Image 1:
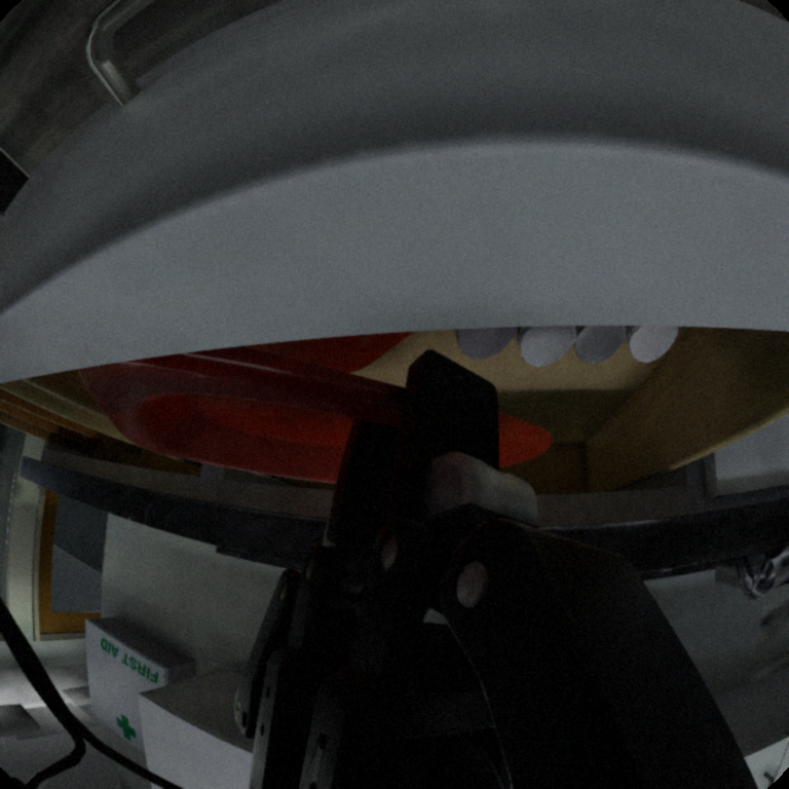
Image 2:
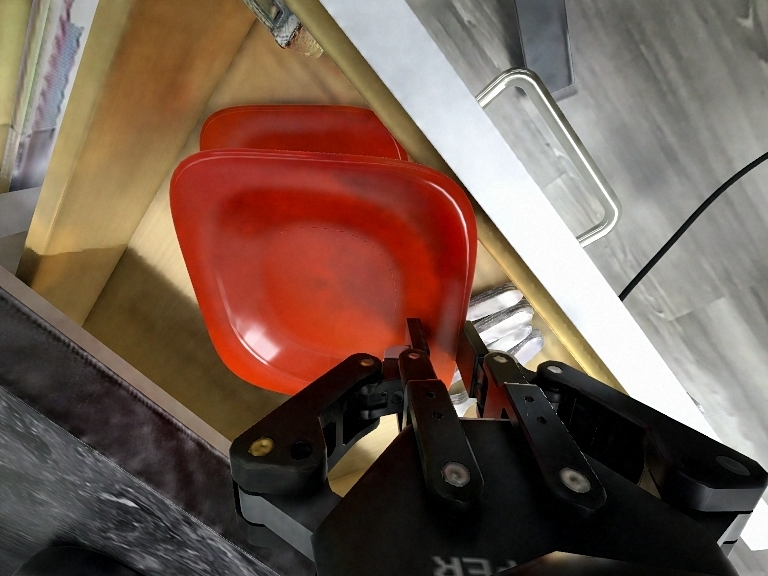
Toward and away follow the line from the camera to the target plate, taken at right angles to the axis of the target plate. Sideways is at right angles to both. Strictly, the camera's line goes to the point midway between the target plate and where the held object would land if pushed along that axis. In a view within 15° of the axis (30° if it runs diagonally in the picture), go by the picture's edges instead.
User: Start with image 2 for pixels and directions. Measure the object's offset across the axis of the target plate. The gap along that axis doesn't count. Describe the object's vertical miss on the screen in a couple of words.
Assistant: Too far down
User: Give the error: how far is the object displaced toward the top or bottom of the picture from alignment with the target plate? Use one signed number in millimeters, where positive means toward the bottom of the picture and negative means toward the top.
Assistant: +14 mm
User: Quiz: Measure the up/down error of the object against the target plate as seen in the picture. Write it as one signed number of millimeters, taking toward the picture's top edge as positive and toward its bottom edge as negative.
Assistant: -14 mm
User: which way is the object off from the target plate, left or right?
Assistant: right
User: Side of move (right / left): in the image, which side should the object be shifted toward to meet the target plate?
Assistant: Left
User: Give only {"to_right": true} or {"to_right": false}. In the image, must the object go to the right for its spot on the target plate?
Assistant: {"to_right": false}
